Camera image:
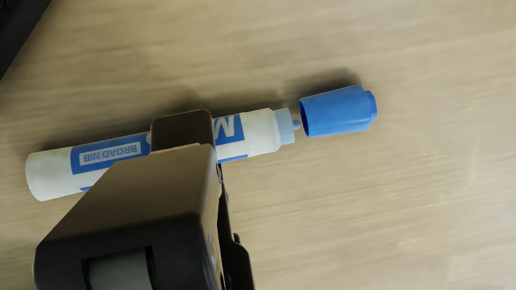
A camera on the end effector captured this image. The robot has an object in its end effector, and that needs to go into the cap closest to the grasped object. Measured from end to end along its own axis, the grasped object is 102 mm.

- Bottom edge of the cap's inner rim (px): (307, 136)
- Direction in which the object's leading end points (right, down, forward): [0.98, -0.20, 0.04]
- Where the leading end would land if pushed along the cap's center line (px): (304, 122)
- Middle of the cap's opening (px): (304, 118)
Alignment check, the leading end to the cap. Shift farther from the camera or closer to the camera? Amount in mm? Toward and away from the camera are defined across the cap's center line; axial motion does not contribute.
Can't tell exactly from this view: somewhere between 6 mm closer and 6 mm farther. I'd look again from closer, or from another side.
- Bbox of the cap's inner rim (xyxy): [299, 100, 308, 135]
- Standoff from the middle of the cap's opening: 2 mm
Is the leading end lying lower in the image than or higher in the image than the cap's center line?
Lower
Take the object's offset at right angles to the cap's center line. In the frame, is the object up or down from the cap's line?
It's down from the line in the frame.
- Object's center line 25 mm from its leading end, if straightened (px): (237, 136)
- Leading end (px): (301, 123)
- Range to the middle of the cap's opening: 18.4 cm
